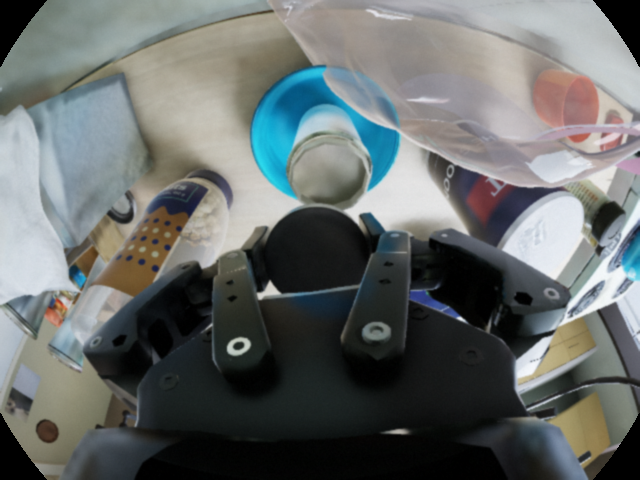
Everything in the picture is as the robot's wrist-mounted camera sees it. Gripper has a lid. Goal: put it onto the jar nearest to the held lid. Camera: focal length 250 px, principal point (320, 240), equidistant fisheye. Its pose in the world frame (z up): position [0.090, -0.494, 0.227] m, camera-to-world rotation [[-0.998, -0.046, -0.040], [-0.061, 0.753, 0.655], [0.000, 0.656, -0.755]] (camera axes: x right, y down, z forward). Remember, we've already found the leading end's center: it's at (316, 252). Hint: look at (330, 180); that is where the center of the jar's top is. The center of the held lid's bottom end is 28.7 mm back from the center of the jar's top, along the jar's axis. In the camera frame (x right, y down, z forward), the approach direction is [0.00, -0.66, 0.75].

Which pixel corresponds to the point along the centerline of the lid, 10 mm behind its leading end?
(316, 258)
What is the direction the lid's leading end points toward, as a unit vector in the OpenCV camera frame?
[0.00, -0.26, 0.97]
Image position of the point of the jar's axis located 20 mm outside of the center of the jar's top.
(331, 199)
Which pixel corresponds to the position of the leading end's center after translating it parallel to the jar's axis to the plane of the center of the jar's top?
(317, 218)
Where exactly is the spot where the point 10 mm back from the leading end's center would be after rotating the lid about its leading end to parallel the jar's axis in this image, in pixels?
(316, 266)
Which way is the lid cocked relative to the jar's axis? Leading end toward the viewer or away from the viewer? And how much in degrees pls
26° away
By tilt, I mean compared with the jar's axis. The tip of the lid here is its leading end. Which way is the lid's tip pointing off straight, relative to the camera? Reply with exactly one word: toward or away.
away
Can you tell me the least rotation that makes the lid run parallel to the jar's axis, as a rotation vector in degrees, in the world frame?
[-26, -1, 0]
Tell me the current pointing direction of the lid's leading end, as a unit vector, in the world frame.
[-0.02, 0.44, -0.90]
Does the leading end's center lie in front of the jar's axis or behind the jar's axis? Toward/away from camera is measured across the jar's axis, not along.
Behind
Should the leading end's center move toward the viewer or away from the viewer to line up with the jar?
Toward
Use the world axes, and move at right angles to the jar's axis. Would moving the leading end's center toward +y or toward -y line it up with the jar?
-y
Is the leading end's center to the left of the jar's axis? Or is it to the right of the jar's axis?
Left
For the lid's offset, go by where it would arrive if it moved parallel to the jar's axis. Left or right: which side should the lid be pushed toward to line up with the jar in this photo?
right
